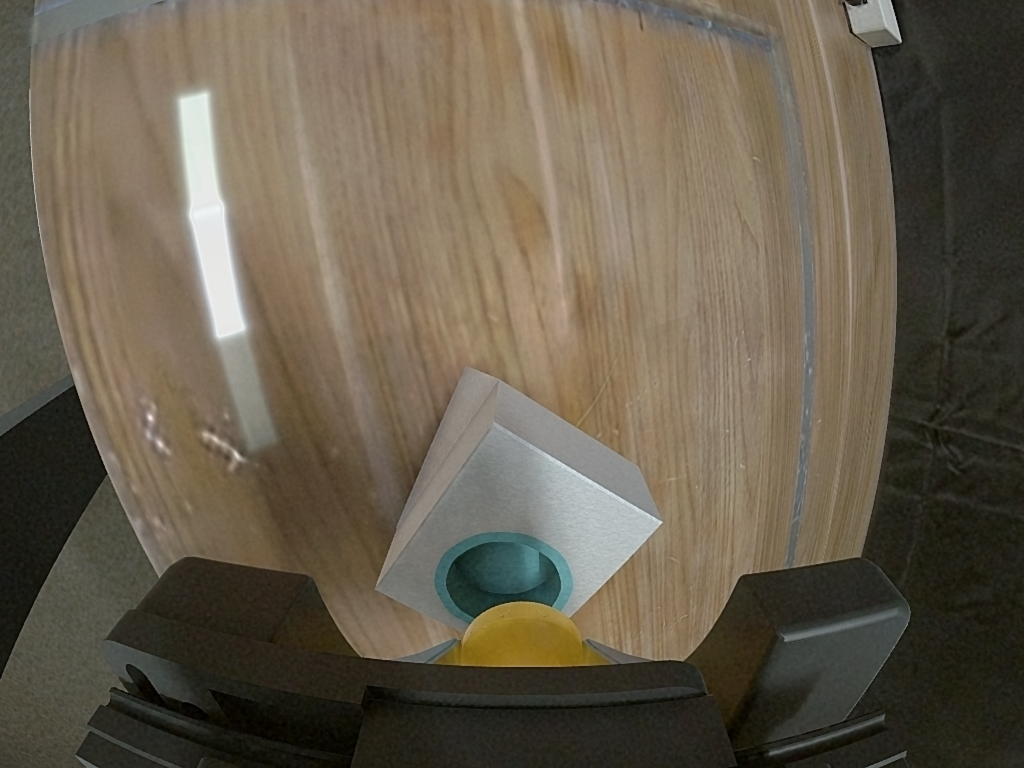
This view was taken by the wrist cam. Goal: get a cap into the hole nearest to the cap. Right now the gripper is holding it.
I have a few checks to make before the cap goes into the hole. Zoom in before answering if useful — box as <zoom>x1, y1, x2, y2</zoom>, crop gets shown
<zoom>420, 510, 670, 760</zoom>
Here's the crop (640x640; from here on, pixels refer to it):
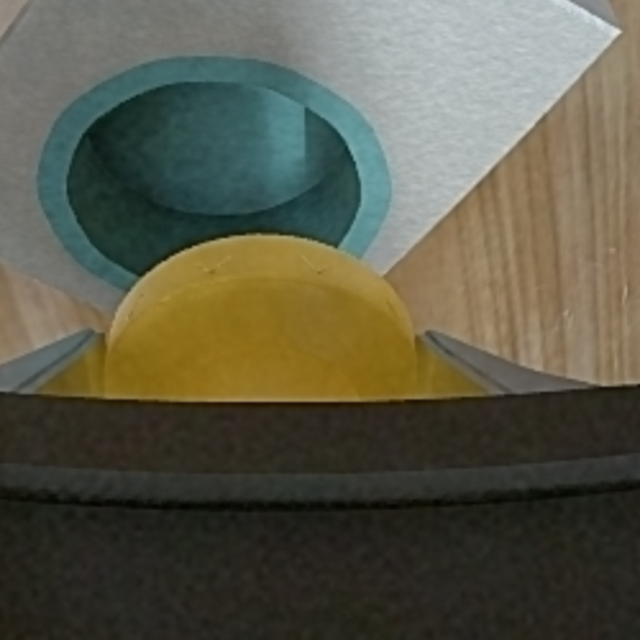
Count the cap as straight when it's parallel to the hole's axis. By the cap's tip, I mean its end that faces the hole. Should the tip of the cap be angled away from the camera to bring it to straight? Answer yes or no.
no
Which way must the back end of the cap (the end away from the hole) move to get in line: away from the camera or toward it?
Away from the camera
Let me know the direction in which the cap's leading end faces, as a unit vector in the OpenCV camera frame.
[0.02, -0.10, 0.99]
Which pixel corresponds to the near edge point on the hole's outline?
(214, 80)
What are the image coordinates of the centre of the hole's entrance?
(213, 195)
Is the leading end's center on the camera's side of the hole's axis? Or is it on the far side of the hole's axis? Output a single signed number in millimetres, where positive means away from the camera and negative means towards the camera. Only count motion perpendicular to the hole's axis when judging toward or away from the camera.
7
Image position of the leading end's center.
(261, 359)
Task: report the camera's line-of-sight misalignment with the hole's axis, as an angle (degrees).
42°
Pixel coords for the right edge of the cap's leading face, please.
(415, 359)
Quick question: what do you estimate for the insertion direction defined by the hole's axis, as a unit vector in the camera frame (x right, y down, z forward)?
[0.02, -0.32, 0.95]
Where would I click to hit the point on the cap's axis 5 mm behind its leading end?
(261, 382)
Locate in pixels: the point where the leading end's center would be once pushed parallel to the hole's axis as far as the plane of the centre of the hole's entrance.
(262, 232)
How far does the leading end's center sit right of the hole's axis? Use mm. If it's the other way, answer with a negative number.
7
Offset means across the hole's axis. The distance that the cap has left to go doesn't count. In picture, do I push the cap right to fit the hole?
No
